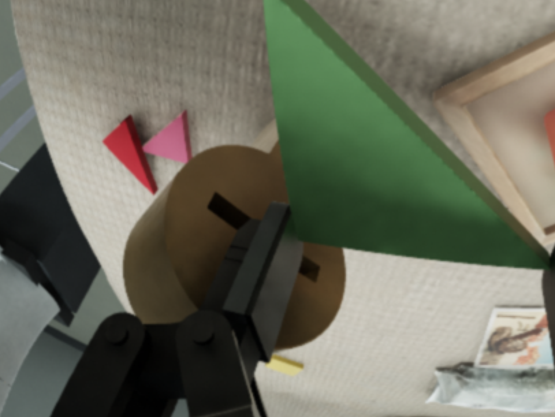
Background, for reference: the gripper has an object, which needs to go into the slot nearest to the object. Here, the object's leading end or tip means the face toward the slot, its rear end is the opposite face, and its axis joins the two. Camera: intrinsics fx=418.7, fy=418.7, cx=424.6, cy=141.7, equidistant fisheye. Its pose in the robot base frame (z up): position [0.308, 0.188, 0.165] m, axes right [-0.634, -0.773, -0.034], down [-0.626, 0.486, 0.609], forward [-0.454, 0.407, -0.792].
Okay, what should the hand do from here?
Swing the object's rear end 3.4 degrees up in the image and 2.5 degrees farther from the camera, pivoting on its leading end. Twist it 2.4 degrees clockwise, as seen from its rear end. Shift the object 3.0 mm up in the image and 2.6 mm farther from the camera. Then slide it straight in.

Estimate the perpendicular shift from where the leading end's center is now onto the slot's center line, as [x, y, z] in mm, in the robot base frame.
[1.3, 0.0, -3.8]

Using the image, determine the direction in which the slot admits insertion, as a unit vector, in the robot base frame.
[0.00, 1.00, 0.00]

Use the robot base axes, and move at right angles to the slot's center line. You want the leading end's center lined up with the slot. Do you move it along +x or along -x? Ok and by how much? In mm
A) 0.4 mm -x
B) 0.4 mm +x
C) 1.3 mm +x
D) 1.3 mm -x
C

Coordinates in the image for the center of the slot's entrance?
(266, 240)

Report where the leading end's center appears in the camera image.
(299, 232)

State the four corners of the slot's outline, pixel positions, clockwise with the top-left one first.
(215, 191), (320, 266), (316, 283), (206, 207)

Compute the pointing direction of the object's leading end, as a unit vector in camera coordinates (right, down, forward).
[-0.79, 0.43, 0.45]

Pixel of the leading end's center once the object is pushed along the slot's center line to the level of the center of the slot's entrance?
(266, 251)

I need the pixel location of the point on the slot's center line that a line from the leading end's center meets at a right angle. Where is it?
(299, 219)

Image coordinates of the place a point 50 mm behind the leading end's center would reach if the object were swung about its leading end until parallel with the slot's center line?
(441, 145)

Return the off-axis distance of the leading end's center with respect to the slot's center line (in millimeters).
4.0 mm
